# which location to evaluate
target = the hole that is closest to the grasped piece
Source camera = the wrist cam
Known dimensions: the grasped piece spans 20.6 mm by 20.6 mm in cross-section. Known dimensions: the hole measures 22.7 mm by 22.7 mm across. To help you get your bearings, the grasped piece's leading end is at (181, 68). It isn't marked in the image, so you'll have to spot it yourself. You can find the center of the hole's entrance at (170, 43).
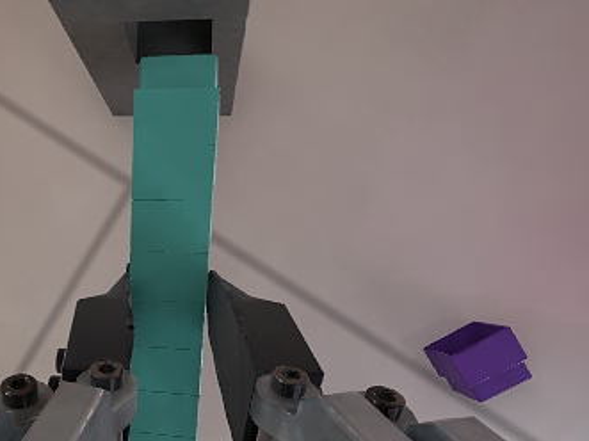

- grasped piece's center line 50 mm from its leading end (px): (171, 263)
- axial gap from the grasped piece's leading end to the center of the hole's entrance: 10 mm
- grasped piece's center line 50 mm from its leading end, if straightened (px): (169, 263)
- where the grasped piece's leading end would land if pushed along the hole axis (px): (183, 25)

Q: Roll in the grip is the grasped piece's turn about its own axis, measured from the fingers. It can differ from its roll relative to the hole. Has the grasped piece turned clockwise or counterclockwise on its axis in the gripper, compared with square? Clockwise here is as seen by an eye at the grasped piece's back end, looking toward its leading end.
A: counterclockwise

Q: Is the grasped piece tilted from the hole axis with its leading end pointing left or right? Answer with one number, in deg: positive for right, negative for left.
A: -0.8

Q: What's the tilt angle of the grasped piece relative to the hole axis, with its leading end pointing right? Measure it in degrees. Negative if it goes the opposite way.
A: -0.8

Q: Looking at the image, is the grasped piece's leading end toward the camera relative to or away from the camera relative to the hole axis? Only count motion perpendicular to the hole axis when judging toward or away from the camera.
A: toward

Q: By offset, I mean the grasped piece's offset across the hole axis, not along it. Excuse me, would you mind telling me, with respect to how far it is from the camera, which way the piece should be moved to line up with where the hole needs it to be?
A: Farther from the camera

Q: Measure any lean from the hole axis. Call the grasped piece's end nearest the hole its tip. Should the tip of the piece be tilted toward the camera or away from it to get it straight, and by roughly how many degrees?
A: Away from the camera, 5.4°

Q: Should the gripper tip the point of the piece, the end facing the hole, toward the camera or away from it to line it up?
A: Away from it

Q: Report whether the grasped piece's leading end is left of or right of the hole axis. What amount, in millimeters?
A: right, 3 mm

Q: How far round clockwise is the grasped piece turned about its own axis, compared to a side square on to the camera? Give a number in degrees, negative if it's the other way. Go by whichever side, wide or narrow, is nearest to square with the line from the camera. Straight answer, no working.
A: -5.6
